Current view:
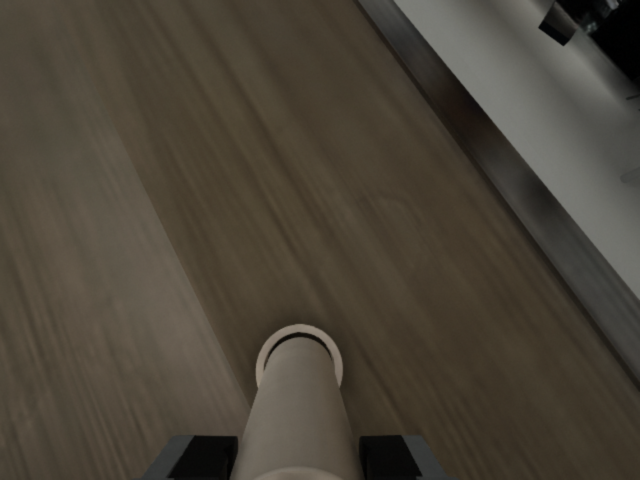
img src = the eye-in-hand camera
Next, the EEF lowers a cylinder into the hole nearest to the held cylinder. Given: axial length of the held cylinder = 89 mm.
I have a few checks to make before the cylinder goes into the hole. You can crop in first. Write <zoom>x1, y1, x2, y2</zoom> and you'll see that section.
<zoom>200, 250, 430, 480</zoom>
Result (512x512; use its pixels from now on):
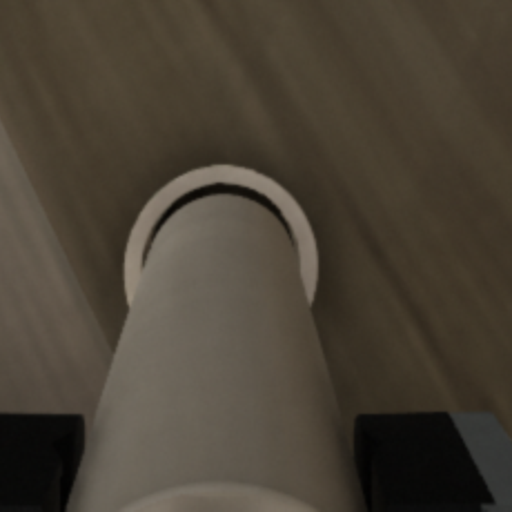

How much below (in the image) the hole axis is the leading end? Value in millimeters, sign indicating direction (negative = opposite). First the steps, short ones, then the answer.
Leading end at (221, 268), hole at (221, 266)
Gap along the axis ≈ 7.2 mm
Pushed straight in, it lands at (221, 264)
Its miss has a component of 2.3 px toward the top of the picture
Scale that way ≈ 5.17 px/mm
Offset = 2.3 / 5.17 = 0.4 mm
Answer: -0.4

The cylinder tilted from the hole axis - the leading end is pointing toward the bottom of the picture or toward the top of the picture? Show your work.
Leading end at (221, 268)
50 mm back along its center line: (216, 410)
If it were straight, that would be at (220, 320)
The difference has a component of 92.7 px toward the bottom of the picture
At about 8.55 px/mm, that's 92.7 / 8.55 = 10.8 mm
Its tail end leans asin(10.8 / 50) = 12° that way, so its leading end points toward the top of the picture
Answer: up

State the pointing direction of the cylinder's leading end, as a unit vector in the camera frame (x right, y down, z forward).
[-0.05, 0.04, 1.00]

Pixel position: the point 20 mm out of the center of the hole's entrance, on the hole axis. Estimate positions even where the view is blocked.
(221, 280)

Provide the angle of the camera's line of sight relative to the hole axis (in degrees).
7°

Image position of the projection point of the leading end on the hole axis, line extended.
(221, 271)
